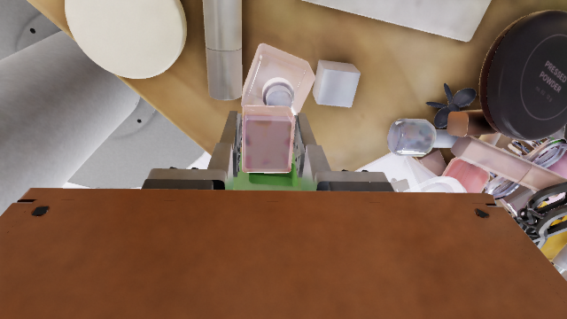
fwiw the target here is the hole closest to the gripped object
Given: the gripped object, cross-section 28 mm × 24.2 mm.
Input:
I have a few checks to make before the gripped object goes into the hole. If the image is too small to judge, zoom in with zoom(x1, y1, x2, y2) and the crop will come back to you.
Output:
zoom(170, 50, 330, 210)
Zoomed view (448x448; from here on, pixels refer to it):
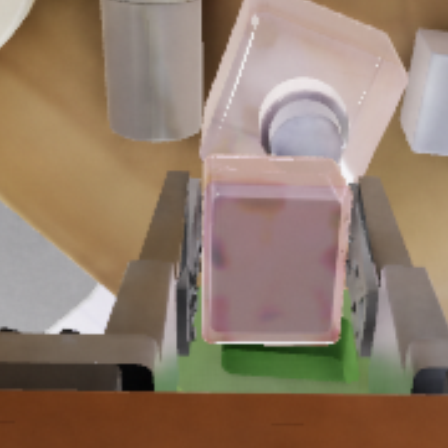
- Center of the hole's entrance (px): (289, 343)
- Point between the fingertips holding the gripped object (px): (273, 210)
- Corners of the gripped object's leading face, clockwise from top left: (201, 296), (325, 298), (340, 347), (201, 346)
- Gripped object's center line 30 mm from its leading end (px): (274, 185)
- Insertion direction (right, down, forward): [-0.14, 0.84, 0.53]
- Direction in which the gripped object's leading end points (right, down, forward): [-0.07, 0.91, 0.42]
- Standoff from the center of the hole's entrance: 10.8 mm
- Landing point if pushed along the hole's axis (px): (262, 361)
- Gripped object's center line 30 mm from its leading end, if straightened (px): (284, 193)
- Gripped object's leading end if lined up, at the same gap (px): (295, 303)
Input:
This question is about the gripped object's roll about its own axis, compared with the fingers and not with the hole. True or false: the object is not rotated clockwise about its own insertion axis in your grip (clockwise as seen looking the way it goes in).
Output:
True
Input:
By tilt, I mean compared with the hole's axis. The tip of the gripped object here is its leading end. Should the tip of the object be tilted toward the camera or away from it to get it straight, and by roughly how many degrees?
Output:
Away from the camera, 7.3°
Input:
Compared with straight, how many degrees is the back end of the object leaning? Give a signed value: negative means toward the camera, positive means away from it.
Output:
+7.3°
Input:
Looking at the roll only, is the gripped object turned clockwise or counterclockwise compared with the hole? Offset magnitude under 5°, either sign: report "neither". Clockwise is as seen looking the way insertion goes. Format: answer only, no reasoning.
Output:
neither
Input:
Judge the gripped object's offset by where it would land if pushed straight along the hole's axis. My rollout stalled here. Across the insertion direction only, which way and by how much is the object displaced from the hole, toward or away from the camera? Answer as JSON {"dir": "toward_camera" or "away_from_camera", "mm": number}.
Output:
{"dir": "toward_camera", "mm": 8.5}
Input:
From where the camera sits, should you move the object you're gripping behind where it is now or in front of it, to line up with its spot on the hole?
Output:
Behind
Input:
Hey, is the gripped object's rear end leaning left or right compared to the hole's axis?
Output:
Left
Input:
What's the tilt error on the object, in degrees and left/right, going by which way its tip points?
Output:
4.2° right
